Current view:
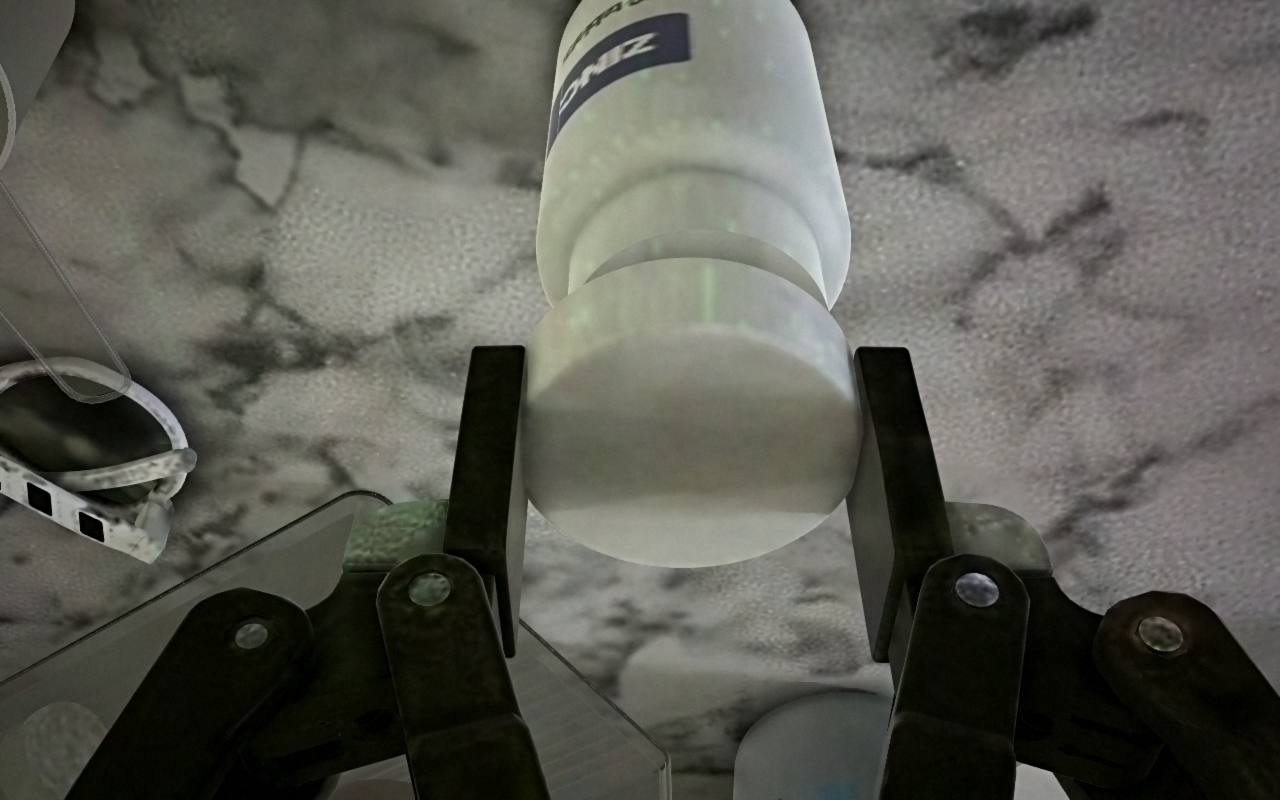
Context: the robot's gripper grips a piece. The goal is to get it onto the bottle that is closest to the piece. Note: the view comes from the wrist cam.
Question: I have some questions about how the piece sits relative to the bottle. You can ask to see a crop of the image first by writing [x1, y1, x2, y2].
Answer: [340, 30, 870, 560]
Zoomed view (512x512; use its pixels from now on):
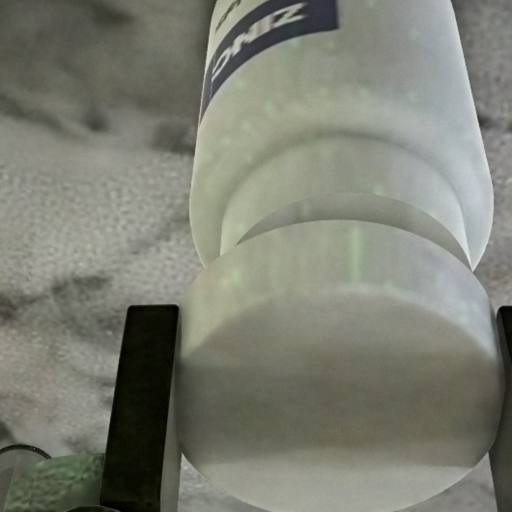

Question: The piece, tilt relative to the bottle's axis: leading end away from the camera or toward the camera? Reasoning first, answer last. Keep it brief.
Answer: Leading end at [333, 347]
10 mm back along its center line: [336, 396]
If it were straight, that would be at [335, 392]
The difference has a component of 4.1 px away from the camera
At about 5.44 px/mm, that's 4.1 / 5.44 = 0.8 mm
Its back end leans asin(0.8 / 10) = 5° that way, so its leading end points toward the camera
Answer: toward

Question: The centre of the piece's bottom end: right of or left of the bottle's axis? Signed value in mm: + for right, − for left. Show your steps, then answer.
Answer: Leading end at [333, 347], bottle at [346, 302]
Gap along the axis ≈ 18.5 mm
Pushed straight on, it lands at [330, 272]
Its miss has a component of 13.8 px left
Scale that way ≈ 6.39 px/mm
Offset = 13.8 / 6.39 = 2.2 mm
Answer: -2.2

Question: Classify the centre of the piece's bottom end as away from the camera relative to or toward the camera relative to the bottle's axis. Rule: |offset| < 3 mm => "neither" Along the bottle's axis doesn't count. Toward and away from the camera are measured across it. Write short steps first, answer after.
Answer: Leading end at [333, 347], bottle at [346, 302]
Gap along the axis ≈ 18.5 mm
Pushed straight on, it lands at [330, 272]
Its miss has a component of 30.1 px toward the camera
Scale that way ≈ 5.15 px/mm
Offset = 30.1 / 5.15 = 5.8 mm
Answer: toward

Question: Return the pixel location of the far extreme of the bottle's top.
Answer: [350, 398]

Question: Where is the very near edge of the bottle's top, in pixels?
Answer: [340, 192]

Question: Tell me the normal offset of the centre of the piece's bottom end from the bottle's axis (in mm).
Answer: 6.2 mm
